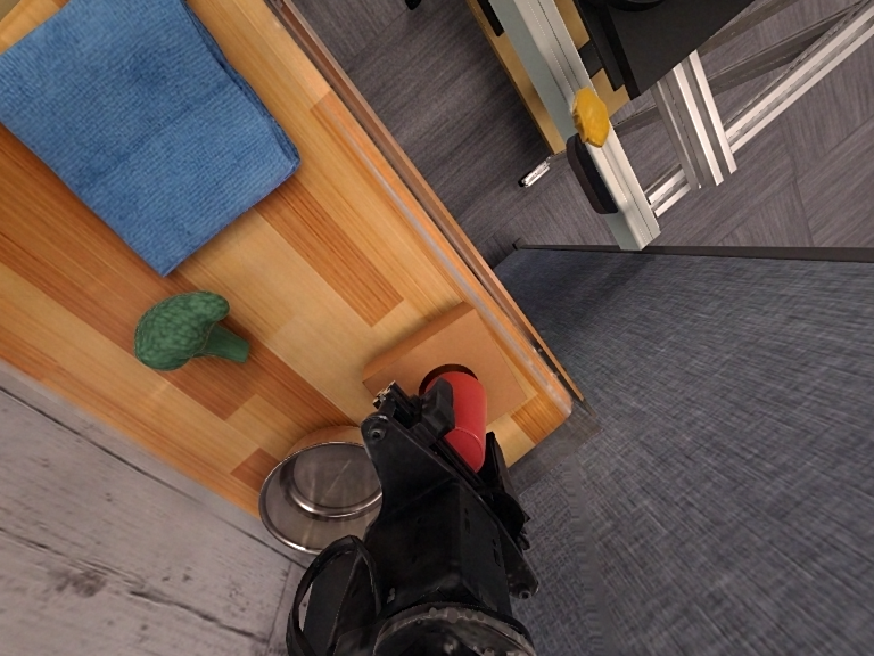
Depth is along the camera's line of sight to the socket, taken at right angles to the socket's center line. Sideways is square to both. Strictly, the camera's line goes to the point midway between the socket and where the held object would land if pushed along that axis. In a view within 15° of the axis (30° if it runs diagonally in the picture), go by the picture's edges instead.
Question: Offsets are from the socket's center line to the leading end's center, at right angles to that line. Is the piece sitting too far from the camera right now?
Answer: Yes
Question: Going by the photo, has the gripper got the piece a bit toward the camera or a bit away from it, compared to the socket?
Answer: A bit away from the camera, 3.5 mm.
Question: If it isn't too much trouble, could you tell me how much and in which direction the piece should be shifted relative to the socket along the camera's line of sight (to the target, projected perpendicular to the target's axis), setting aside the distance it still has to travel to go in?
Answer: 3.5 mm toward the camera
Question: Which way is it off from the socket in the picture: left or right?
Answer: Right
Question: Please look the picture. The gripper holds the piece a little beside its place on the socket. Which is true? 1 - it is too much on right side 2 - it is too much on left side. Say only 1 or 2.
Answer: 1
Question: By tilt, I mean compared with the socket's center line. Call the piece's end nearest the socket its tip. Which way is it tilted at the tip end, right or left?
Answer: right
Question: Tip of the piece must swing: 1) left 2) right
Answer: 1
